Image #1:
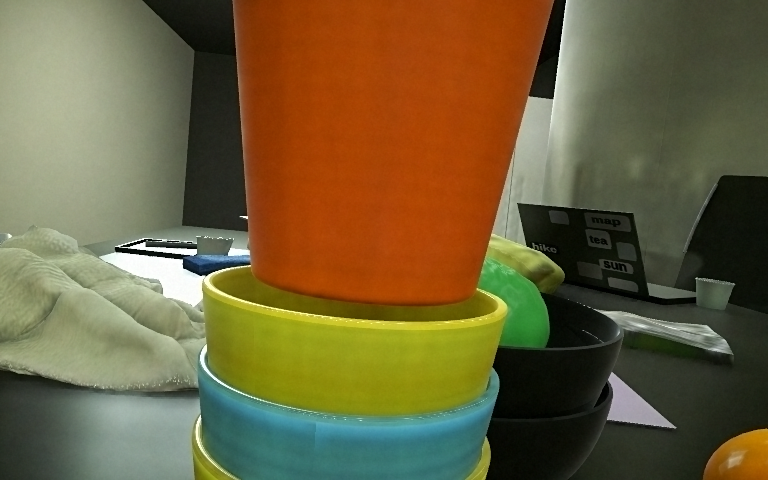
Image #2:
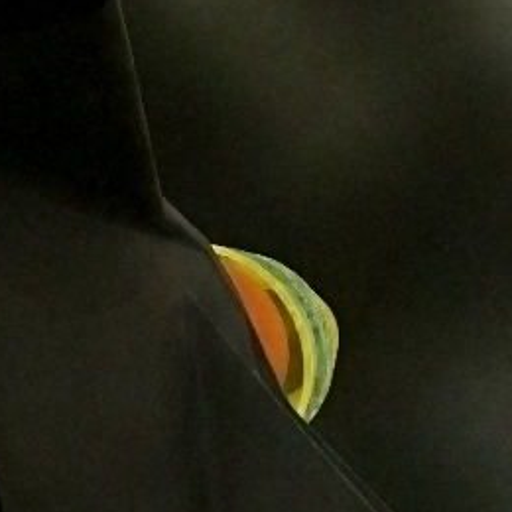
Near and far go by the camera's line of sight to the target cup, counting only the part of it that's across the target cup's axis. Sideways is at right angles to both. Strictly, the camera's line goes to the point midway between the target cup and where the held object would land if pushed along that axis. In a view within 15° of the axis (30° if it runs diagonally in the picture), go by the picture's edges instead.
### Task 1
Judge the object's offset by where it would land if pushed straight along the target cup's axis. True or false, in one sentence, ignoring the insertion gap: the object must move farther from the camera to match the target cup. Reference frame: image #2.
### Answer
True, it must move farther from the camera.

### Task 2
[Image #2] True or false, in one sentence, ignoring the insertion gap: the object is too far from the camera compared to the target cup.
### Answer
False, it is not too far from the camera.

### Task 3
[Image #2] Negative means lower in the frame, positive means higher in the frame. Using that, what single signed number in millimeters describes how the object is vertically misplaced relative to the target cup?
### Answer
+4 mm

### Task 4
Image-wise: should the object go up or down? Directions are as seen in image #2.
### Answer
Down
